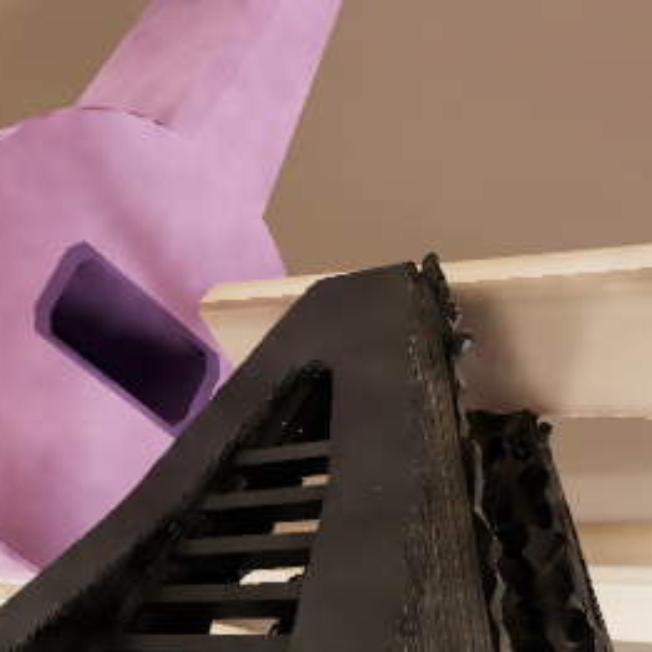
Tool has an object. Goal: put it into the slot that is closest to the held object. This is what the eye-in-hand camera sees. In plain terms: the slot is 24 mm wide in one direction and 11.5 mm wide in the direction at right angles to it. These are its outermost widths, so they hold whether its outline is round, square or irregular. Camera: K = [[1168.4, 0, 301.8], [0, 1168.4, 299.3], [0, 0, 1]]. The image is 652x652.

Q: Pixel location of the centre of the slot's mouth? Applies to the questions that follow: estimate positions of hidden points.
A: (133, 343)
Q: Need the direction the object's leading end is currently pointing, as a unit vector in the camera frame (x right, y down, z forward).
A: [-0.71, 0.05, 0.70]
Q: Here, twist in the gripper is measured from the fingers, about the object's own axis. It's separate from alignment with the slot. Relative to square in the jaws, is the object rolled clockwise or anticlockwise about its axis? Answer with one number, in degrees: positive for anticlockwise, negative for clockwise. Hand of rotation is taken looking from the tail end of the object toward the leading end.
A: -16
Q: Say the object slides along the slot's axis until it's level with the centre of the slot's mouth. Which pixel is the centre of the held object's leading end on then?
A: (202, 353)
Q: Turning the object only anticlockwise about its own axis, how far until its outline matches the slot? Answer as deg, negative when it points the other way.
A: 15
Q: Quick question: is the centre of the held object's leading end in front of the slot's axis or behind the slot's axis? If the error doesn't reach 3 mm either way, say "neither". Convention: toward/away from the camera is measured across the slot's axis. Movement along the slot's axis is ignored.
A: Behind
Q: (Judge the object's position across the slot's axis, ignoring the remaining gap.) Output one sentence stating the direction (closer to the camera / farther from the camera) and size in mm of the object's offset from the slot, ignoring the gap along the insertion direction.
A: The object is 11 mm farther from the camera.
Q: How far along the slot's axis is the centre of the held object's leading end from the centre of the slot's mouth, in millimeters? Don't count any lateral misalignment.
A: 8 mm
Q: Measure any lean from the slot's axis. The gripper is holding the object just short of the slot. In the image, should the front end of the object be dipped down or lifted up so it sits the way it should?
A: down
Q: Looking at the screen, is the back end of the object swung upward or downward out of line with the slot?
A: downward
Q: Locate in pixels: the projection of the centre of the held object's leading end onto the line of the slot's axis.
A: (173, 337)
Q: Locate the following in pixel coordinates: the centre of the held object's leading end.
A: (243, 348)
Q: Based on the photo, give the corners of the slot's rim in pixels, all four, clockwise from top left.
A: (84, 250), (212, 358), (178, 432), (43, 326)
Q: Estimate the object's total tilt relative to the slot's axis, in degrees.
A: 4
